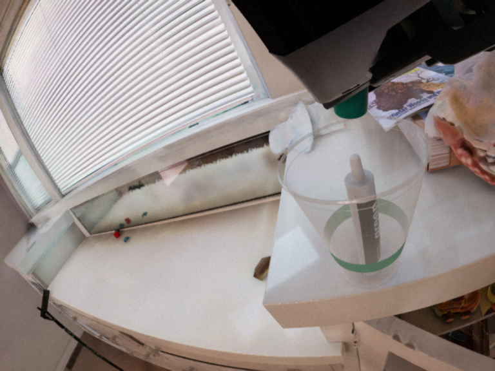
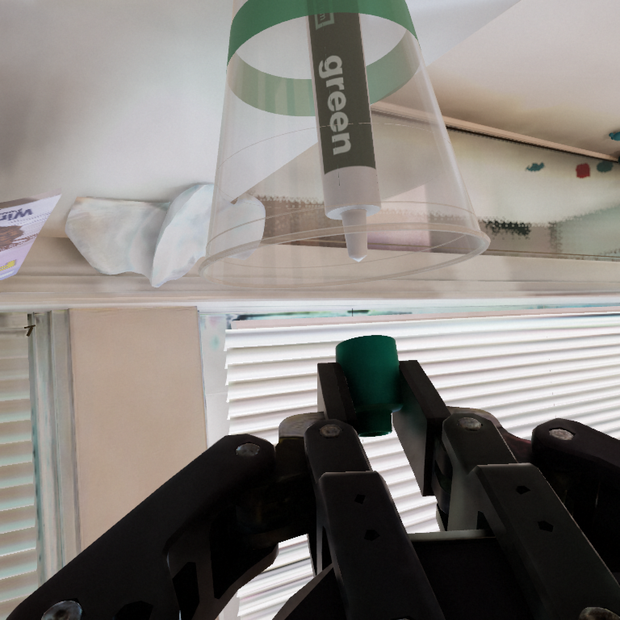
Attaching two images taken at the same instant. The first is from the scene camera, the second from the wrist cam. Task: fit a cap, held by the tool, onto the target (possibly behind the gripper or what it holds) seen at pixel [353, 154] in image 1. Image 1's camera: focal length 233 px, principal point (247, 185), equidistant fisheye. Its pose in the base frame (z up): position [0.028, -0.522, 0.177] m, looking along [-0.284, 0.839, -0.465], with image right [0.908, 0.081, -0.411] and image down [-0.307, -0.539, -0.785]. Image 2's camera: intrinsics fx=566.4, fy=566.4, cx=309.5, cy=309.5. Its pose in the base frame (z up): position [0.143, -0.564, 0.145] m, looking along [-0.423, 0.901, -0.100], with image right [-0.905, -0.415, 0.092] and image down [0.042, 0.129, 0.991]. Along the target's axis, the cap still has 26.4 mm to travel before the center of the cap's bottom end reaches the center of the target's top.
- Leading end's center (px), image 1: (351, 109)
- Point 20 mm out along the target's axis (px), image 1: (345, 121)
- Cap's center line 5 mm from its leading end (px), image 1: (350, 100)
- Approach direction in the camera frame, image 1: [0.41, 0.78, 0.46]
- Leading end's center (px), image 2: (365, 343)
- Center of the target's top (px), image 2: (358, 260)
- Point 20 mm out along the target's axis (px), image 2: (364, 323)
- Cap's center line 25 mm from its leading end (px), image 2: (372, 426)
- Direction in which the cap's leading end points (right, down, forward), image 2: [-0.06, -0.93, 0.36]
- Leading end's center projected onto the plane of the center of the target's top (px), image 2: (356, 257)
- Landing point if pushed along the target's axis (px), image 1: (361, 156)

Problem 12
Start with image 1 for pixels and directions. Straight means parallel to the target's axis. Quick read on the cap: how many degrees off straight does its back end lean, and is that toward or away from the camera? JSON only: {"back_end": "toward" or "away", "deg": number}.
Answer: {"back_end": "toward", "deg": 11}

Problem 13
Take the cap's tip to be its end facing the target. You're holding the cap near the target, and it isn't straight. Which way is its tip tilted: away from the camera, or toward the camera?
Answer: away

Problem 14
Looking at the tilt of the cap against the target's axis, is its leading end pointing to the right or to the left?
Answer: Left

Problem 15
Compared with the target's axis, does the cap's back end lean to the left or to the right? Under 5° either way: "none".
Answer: Right

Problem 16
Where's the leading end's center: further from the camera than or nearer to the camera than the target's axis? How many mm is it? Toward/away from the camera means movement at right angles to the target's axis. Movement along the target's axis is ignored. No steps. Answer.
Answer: Nearer, 3 mm

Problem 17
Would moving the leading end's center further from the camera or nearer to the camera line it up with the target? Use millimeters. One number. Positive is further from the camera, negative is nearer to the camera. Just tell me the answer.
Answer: 3

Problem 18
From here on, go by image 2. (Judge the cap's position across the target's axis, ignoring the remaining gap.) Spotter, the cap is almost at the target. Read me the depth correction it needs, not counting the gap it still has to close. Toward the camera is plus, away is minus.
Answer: -5 mm

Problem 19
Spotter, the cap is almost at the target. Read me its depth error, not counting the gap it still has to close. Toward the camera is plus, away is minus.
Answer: +5 mm
